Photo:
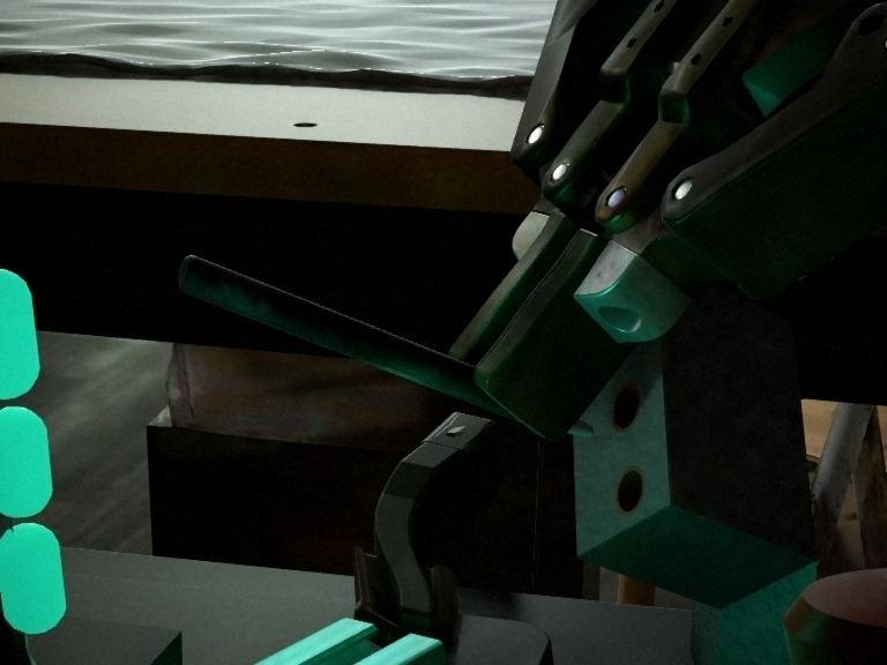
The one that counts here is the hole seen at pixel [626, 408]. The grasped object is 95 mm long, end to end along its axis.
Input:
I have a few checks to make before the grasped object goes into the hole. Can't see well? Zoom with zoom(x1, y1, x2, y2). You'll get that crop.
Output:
zoom(530, 350, 690, 510)
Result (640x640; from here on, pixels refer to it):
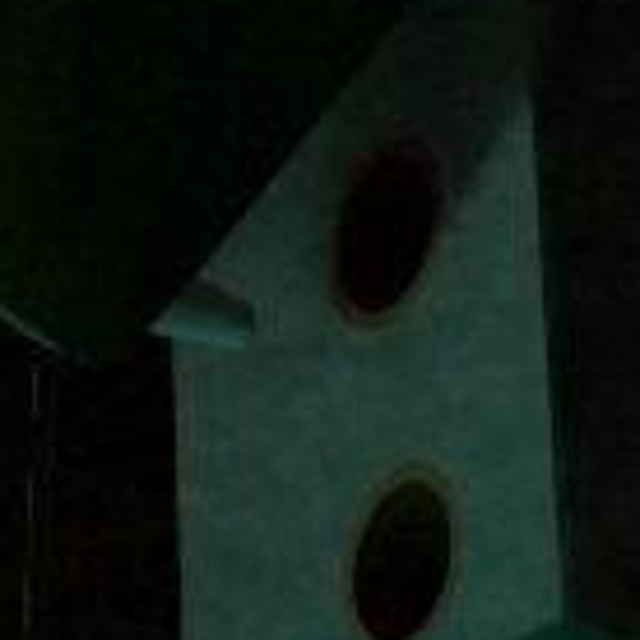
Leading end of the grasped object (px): (245, 324)
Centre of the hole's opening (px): (385, 233)
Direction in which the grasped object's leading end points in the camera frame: [0.81, 0.32, 0.49]
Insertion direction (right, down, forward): [0.80, 0.33, 0.50]
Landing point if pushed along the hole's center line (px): (337, 360)

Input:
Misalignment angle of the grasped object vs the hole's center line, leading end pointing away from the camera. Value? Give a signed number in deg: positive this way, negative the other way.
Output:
-1

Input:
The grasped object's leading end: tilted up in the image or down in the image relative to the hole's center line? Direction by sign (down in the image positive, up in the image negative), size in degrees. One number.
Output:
-1
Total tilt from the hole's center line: 1°
